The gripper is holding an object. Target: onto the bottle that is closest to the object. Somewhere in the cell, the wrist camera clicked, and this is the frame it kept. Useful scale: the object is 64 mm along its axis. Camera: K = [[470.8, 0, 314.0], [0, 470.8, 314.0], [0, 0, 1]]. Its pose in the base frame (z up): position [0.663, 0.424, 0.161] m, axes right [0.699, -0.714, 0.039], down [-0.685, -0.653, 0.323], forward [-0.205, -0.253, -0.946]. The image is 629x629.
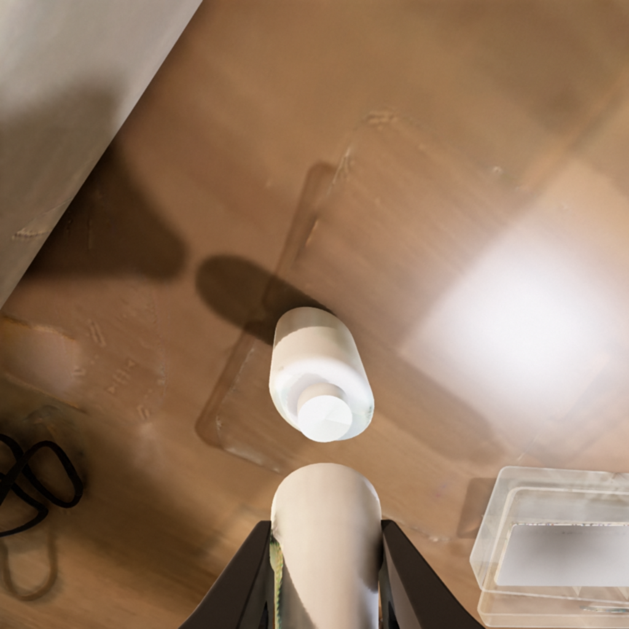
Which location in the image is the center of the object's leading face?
(326,505)

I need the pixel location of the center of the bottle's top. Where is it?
(324,419)

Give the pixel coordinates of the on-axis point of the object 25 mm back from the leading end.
(325,606)

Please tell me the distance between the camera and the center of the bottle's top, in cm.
14.0 cm

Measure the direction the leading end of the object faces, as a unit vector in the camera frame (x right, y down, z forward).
[0.03, -0.33, 0.94]

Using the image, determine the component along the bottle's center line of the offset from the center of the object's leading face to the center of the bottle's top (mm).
32 mm

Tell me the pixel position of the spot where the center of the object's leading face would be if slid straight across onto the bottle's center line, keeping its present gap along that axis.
(333,495)

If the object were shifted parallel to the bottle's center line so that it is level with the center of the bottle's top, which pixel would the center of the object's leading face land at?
(319,427)

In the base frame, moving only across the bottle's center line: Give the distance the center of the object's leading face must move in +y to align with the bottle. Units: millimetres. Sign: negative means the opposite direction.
1

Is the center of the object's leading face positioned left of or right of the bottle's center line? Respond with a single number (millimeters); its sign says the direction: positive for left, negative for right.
2

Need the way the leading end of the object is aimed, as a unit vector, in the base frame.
[0.06, -0.04, -1.00]

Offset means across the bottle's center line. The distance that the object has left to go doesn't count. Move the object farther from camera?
No

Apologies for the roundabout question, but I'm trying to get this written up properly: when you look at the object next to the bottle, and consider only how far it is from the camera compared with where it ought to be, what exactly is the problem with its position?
It's too far from the camera

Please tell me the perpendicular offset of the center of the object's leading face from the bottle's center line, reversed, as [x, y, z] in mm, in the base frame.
[3.1, 0.8, 0.0]

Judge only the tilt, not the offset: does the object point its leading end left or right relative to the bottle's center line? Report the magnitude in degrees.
Right, 4°

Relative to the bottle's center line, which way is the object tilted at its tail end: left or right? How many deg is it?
Left, 4°

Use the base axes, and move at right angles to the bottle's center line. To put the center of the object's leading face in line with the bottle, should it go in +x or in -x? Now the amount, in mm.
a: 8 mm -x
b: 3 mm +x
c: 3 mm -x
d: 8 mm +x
b
